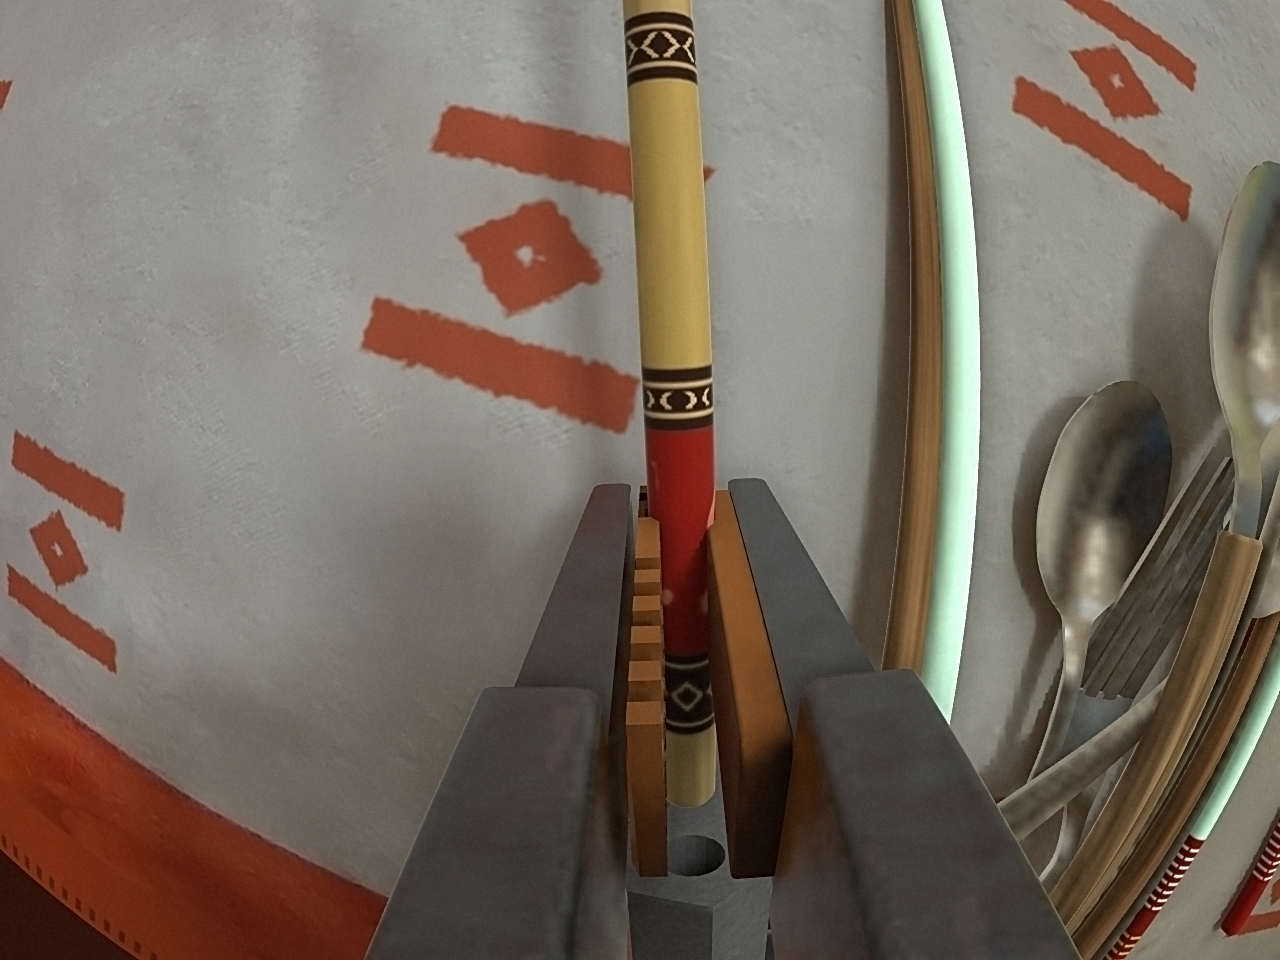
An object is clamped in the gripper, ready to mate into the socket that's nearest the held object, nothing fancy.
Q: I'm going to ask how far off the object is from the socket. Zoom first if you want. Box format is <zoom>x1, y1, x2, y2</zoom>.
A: <zoom>490, 560, 840, 910</zoom>
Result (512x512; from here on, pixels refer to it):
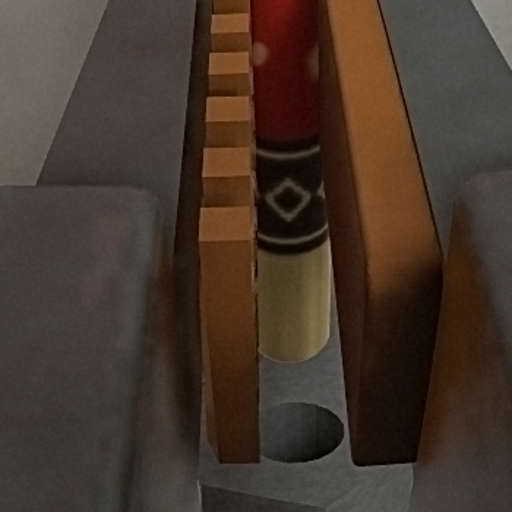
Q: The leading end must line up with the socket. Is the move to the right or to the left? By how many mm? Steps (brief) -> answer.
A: Leading end at x=289, y=340, socket at x=294, y=431
Gap along the axis ≈ 7.8 mm
Pushed straight in, it lands at x=290, y=409
Its miss has a component of 3.9 px to the left
Scale that way ≈ 11.54 px/mm
Offset = 3.9 / 11.54 = 0.3 mm
=> right, 0.3 mm
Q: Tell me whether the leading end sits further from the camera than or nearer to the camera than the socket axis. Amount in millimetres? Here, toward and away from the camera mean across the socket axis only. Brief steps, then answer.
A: Leading end at x=289, y=340, socket at x=294, y=431
Gap along the axis ≈ 7.8 mm
Pushed straight in, it lands at x=290, y=409
Its miss has a component of 22.3 px further from the camera
Scale that way ≈ 6.96 px/mm
Offset = 22.3 / 6.96 = 3.2 mm
=> further, 3.2 mm
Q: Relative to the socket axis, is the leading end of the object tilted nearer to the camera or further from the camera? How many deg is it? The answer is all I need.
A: further, 11°
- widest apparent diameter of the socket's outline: 99 px
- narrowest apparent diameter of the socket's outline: 60 px
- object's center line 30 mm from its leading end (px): x=283, y=29
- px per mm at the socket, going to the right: 11.7
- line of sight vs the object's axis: 45°
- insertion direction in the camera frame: [0.04, 0.99, 0.12]
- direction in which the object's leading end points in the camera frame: [0.05, 0.95, 0.30]
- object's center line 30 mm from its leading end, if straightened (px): x=281, y=2
